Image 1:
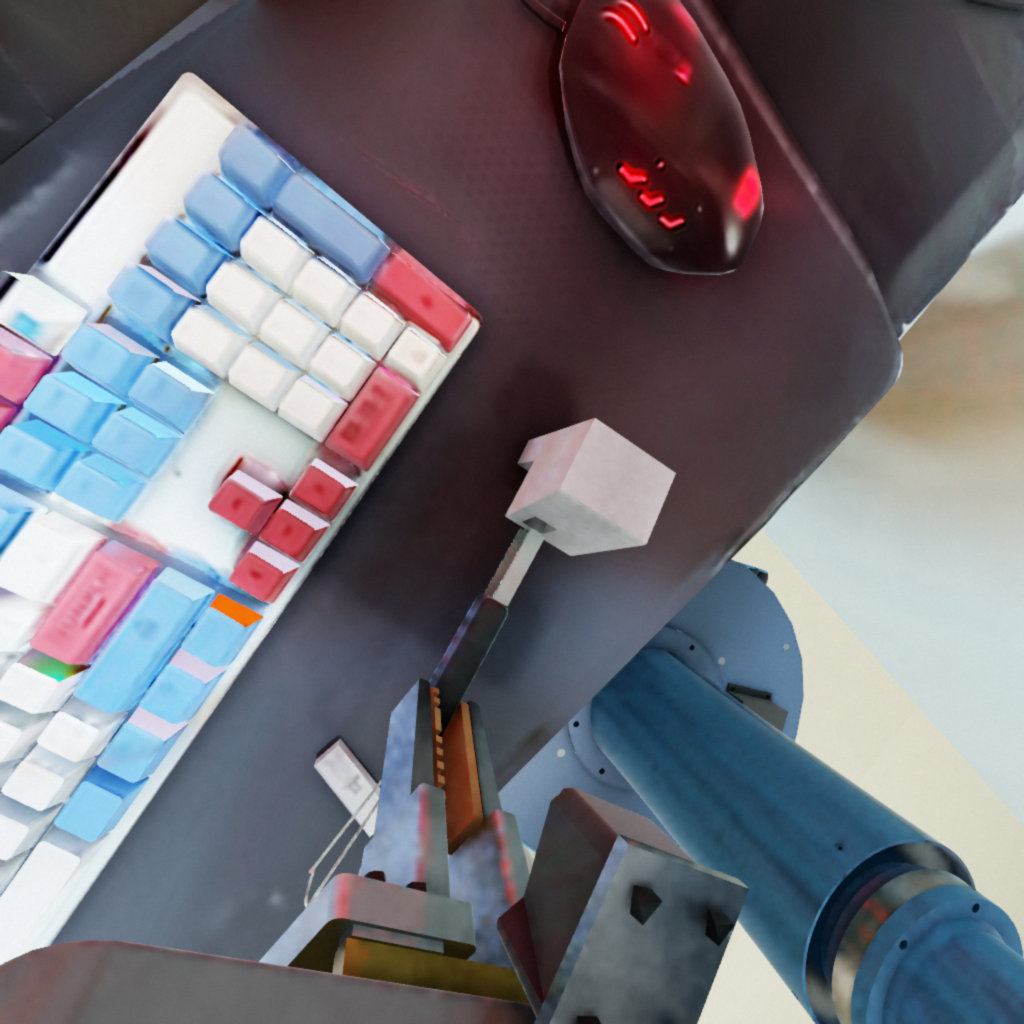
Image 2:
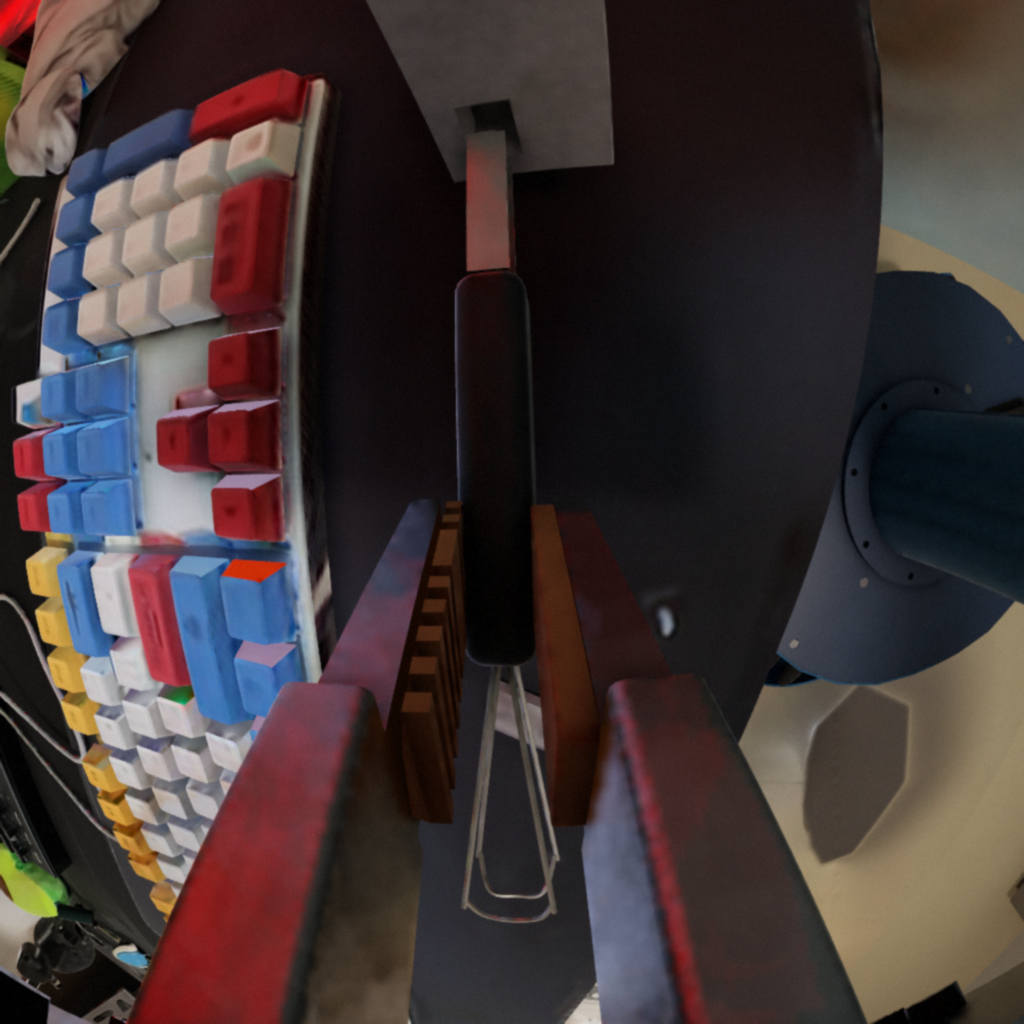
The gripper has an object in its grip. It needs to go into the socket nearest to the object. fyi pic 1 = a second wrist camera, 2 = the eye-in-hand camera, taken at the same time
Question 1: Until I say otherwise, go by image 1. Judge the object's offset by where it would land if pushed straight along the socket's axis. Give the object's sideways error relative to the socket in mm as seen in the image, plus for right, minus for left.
-1.0 mm
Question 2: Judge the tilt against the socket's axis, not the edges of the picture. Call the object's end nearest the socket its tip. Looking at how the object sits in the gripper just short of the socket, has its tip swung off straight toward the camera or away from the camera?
Its tip has swung 6° toward the camera.
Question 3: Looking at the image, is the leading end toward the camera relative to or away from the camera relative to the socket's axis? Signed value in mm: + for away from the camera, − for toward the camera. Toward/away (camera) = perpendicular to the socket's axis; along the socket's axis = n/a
2.0
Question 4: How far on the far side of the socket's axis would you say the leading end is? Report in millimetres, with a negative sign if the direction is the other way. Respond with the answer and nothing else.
2.0
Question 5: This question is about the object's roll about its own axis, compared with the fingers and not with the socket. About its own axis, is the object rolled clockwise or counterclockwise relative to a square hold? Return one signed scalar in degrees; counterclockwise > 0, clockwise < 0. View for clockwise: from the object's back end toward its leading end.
7
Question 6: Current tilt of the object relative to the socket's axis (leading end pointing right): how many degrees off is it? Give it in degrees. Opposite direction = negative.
2
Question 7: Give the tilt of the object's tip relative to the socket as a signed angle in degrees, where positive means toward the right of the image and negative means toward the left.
+2°
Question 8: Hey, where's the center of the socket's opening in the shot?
(538, 525)
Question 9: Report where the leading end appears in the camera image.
(532, 531)
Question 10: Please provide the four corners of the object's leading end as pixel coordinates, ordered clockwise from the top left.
(520, 526), (531, 527), (545, 536), (534, 535)
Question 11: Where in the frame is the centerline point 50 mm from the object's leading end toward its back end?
(460, 663)
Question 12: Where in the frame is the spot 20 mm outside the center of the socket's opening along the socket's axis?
(513, 577)
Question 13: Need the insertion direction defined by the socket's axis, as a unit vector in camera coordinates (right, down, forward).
[0.45, -0.85, 0.29]
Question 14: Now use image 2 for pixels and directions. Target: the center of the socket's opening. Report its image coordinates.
(490, 131)
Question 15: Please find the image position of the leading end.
(490, 149)
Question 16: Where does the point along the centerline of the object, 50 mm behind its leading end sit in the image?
(497, 438)
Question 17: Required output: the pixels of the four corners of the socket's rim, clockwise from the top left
(453, 108), (508, 99), (523, 153), (474, 160)
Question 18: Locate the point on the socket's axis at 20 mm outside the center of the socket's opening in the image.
(489, 218)
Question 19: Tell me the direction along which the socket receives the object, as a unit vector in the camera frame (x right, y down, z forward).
[-0.02, -1.00, 0.09]
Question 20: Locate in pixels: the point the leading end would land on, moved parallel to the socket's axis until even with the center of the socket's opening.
(490, 140)
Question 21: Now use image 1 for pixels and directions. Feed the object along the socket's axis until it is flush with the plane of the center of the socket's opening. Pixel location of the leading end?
(535, 525)
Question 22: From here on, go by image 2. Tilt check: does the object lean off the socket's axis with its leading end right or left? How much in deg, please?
Left, 1 deg
